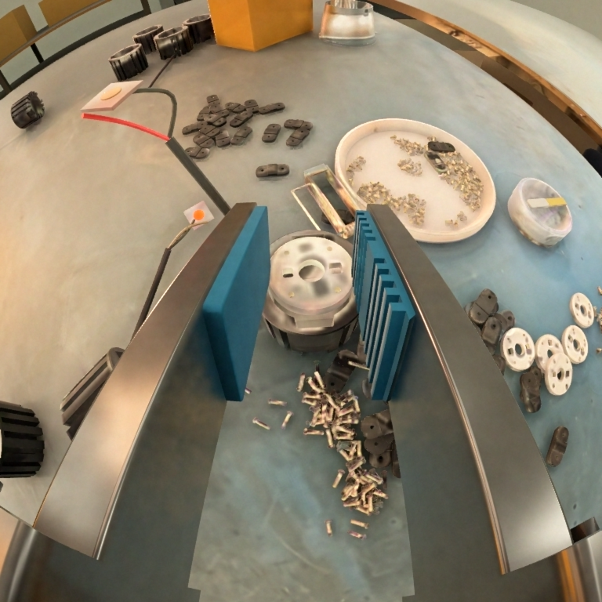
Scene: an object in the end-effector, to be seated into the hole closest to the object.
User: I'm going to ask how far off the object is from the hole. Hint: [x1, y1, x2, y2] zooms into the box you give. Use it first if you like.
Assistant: [140, 170, 460, 490]
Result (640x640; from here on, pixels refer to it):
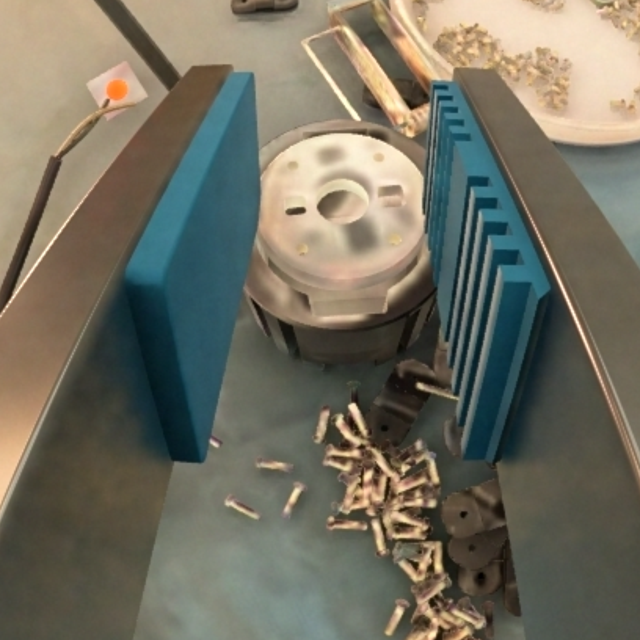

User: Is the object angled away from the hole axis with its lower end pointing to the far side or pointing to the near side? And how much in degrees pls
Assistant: Near side, 5 degrees

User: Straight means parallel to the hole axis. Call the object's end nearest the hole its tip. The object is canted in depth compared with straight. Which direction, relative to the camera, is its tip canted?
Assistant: Toward the camera

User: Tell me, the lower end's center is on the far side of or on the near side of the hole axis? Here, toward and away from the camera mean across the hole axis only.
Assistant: Near side

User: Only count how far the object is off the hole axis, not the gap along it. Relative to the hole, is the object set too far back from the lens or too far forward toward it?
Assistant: Too far forward toward the lens, 17.2 mm.

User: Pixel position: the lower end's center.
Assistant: (341, 211)

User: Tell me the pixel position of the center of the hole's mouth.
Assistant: (341, 215)

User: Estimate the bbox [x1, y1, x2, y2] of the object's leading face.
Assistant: [254, 143, 428, 290]

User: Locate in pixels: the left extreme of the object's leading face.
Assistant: (254, 212)

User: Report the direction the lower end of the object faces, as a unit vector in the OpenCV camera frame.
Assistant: [0.03, 0.47, 0.88]

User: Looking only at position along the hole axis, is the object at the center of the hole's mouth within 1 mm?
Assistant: No

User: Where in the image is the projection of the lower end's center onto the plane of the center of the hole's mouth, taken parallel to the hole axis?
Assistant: (343, 293)

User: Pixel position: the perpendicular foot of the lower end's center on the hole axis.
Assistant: (339, 116)
